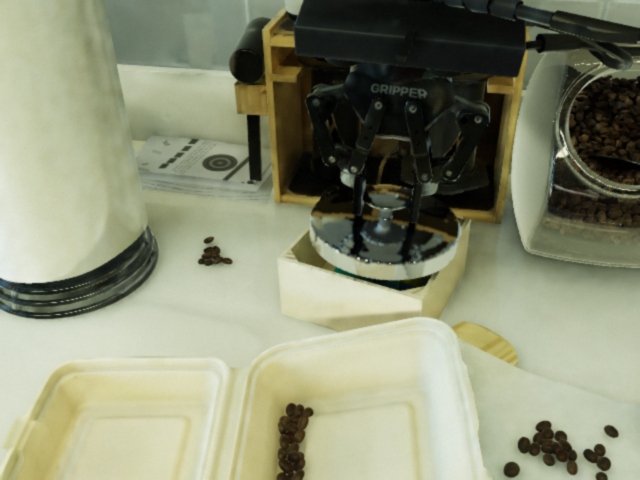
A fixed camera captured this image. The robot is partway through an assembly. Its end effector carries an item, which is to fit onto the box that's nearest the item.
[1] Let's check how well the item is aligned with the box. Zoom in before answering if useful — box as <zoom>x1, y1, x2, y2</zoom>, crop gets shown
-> <zoom>160, 70, 530, 440</zoom>
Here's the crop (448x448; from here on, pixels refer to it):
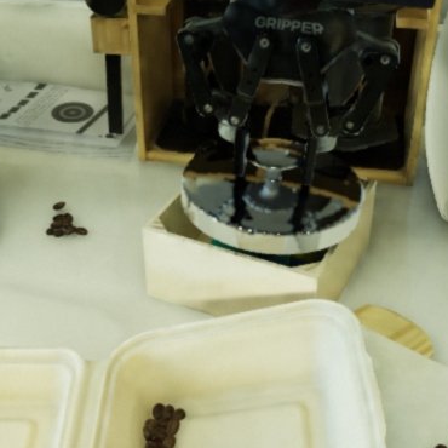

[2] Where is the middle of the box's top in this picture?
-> (263, 203)

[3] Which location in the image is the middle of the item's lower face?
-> (270, 200)

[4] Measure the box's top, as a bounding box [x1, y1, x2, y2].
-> [141, 143, 377, 280]

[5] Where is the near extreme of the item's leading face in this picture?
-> (268, 254)

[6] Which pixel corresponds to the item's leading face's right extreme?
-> (360, 208)

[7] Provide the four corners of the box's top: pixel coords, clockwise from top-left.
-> (220, 143), (377, 179), (319, 280), (141, 228)

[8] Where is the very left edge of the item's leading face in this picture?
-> (181, 193)

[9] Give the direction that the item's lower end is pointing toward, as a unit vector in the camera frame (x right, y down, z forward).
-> [-0.04, 0.83, 0.55]

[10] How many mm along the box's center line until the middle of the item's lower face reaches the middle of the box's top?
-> 10.7 mm

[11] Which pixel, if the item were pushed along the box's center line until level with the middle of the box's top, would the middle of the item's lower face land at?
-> (269, 213)

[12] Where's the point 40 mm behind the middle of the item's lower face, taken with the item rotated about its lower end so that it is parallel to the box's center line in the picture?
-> (272, 152)

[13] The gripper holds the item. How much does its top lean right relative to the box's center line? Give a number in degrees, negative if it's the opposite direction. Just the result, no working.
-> 3

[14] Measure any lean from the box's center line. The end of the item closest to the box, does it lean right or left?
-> It leans left.

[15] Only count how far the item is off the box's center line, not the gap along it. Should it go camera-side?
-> No.

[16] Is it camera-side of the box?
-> Yes.

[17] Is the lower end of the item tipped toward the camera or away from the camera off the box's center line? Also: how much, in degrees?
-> toward, 1 degree

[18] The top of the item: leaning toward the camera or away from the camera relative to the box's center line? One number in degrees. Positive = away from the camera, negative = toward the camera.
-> 1
